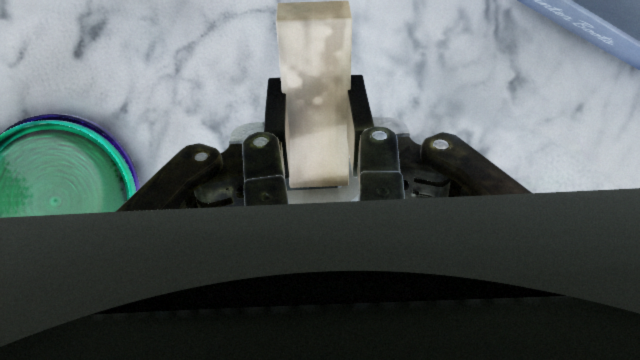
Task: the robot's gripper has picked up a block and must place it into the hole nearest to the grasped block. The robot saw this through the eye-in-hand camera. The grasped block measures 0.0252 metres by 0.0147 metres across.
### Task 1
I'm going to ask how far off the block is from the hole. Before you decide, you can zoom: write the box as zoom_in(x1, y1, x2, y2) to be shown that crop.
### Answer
zoom_in(190, 0, 450, 260)
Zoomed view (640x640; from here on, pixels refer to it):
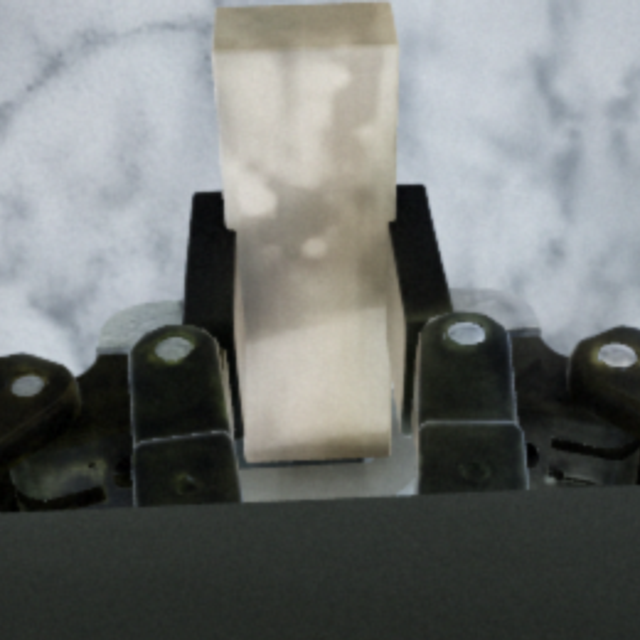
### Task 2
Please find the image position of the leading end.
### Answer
x=316, y=433
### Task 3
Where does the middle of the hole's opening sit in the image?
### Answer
x=294, y=438
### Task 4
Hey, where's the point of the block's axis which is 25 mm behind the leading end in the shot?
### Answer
x=313, y=319
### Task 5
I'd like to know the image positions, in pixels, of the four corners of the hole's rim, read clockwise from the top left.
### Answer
x=219, y=416, x=364, y=408, x=373, y=461, x=219, y=470
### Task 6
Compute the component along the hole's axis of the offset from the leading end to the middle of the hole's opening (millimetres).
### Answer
1.2
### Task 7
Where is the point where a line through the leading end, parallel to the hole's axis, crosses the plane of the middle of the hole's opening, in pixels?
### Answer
x=316, y=438
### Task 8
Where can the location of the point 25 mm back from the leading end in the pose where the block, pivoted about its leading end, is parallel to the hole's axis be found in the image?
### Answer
x=313, y=312
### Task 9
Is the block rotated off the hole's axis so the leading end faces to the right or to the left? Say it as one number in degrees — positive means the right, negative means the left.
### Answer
0
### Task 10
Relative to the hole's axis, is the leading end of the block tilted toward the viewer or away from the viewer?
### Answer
away
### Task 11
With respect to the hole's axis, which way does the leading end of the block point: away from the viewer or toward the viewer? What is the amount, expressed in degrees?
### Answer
5 degrees away
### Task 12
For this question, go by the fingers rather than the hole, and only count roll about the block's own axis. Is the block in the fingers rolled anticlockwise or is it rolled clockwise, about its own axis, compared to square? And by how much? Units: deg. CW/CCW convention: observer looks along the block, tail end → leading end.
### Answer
1 degree clockwise
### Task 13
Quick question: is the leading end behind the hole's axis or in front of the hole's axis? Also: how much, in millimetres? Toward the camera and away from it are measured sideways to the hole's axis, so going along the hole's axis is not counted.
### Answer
0.4 mm in front
